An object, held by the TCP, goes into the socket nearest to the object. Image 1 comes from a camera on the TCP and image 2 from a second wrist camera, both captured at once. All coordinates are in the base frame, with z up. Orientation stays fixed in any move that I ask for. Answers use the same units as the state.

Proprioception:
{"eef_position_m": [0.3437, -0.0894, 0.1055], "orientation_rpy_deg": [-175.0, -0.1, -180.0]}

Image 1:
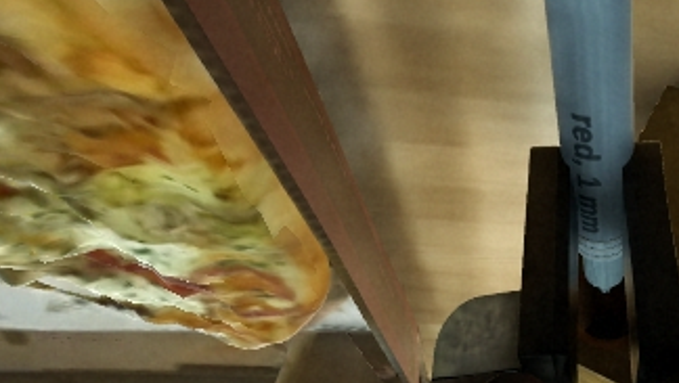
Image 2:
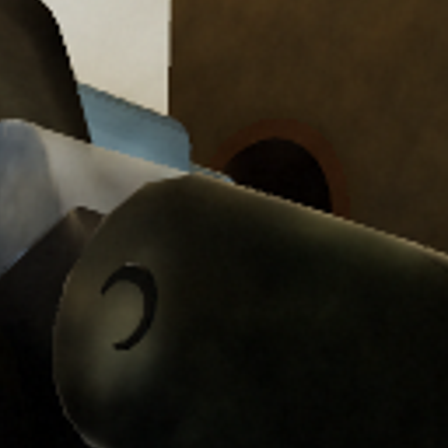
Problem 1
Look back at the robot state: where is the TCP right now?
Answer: [0.3437, -0.0894, 0.1055]
